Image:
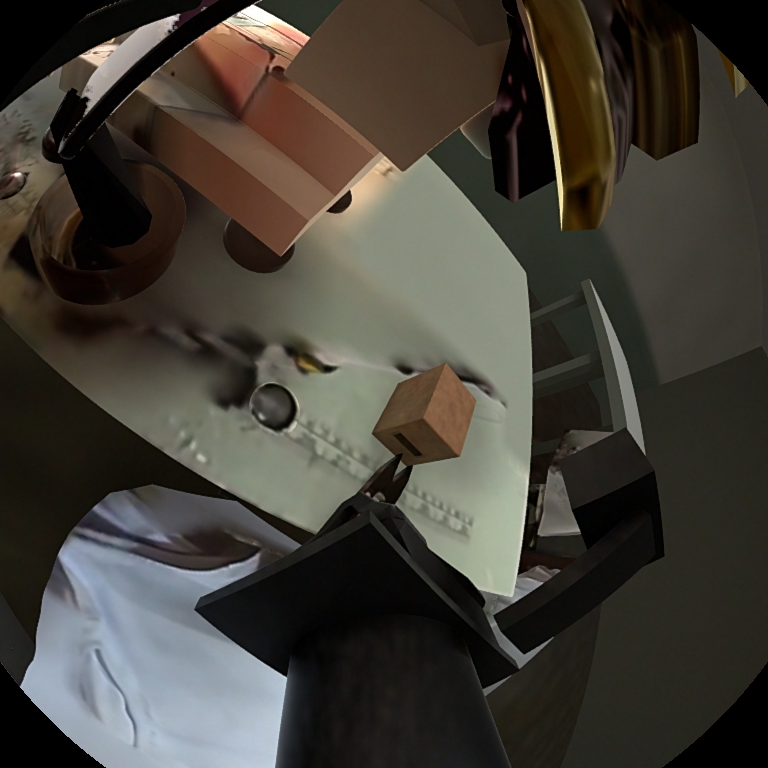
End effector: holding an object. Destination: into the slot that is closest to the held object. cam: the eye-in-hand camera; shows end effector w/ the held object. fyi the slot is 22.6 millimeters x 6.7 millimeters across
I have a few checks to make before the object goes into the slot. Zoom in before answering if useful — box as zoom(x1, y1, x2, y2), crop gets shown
zoom(350, 420, 470, 540)
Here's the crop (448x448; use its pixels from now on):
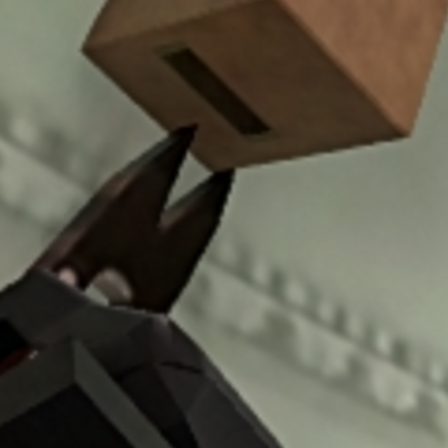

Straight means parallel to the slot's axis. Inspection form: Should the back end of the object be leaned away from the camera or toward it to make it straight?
The back end should be leaned 3° away from the camera.

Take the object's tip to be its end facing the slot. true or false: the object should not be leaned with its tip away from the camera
true

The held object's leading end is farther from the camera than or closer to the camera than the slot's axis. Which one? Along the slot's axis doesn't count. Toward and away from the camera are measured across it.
farther

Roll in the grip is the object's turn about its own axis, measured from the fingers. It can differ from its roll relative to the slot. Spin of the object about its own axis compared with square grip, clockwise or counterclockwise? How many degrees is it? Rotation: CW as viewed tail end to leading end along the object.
counterclockwise, 2°
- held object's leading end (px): (208, 147)
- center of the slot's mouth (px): (217, 94)
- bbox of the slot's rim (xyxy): [160, 48, 272, 136]
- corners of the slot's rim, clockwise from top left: (160, 55), (188, 48), (272, 131), (244, 136)
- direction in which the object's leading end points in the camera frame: [0.54, -0.55, 0.64]
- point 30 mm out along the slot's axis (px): (150, 244)
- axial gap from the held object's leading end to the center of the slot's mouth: 2.8 mm
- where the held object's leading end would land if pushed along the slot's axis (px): (214, 134)
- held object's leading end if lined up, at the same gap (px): (211, 107)
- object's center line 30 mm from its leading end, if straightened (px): (143, 293)
